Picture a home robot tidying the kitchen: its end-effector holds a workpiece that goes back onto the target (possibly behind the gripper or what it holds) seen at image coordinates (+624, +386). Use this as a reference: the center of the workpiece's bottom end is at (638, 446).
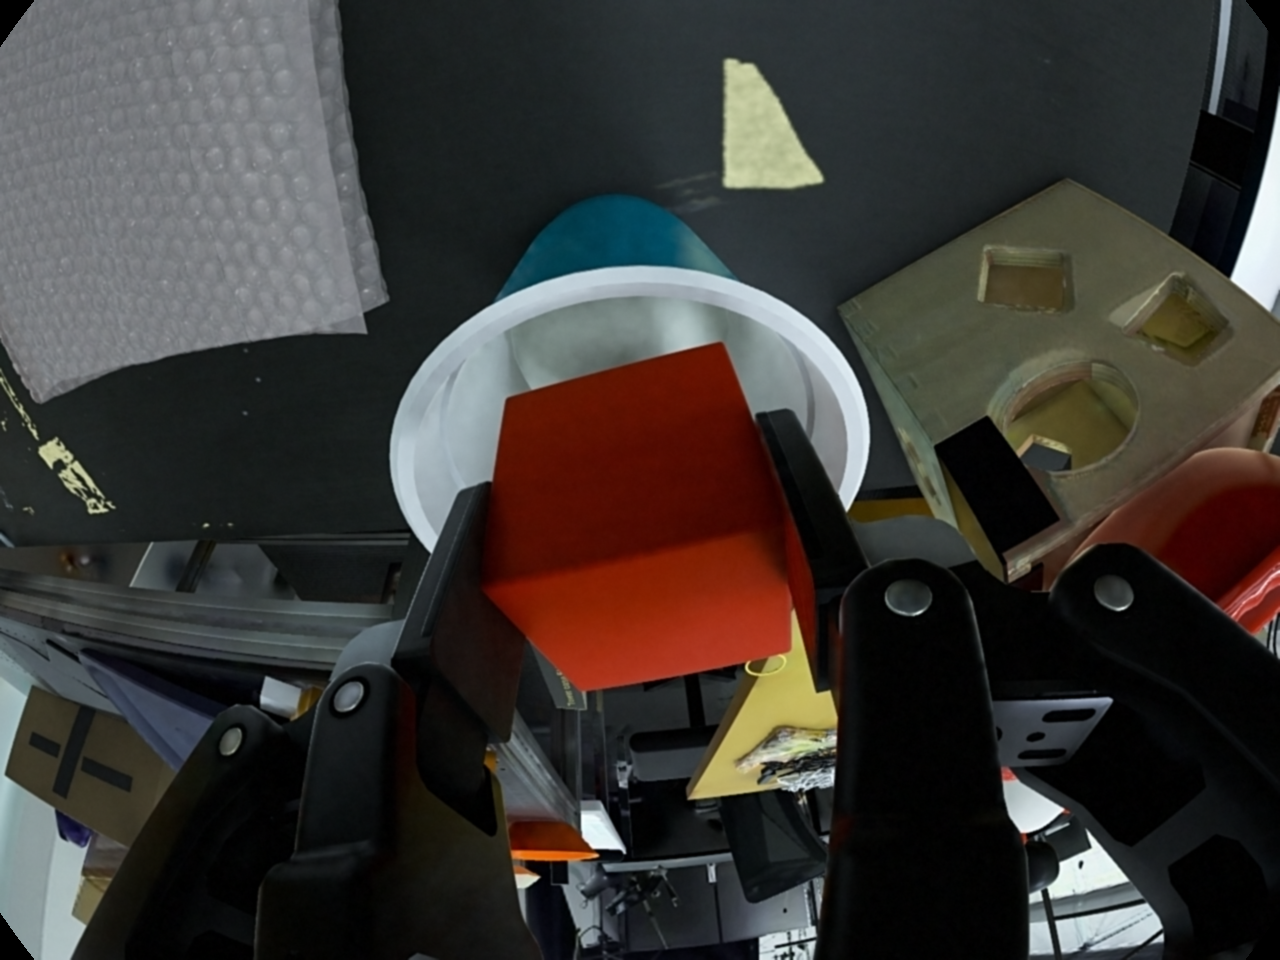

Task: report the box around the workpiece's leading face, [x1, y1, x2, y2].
[503, 338, 747, 528]
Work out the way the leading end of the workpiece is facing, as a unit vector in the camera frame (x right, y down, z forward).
[-0.08, -0.72, 0.69]
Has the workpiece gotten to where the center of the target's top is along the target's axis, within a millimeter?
no
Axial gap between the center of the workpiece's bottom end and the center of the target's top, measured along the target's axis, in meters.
0.029 m
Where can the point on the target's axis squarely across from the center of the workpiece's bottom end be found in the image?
(631, 462)
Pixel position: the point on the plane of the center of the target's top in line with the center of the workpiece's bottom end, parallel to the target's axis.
(630, 372)
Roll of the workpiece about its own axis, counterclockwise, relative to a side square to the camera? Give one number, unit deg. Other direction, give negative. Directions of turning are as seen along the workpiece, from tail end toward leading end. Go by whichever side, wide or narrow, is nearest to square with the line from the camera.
+9
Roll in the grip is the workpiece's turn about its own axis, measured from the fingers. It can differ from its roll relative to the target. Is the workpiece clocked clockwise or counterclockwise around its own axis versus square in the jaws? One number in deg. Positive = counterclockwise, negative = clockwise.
-1
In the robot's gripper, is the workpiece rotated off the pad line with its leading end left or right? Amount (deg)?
1° left
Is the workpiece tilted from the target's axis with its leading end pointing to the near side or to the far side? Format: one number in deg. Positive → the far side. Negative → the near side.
-1
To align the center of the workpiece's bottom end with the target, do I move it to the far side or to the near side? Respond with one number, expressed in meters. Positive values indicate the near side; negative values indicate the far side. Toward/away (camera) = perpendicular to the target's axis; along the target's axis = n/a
-0.004
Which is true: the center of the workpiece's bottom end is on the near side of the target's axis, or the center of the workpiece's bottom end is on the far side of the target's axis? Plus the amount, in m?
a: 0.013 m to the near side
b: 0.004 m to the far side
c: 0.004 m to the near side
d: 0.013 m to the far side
c
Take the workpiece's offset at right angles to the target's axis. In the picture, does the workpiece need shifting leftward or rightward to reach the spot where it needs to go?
It needs shifting leftward.
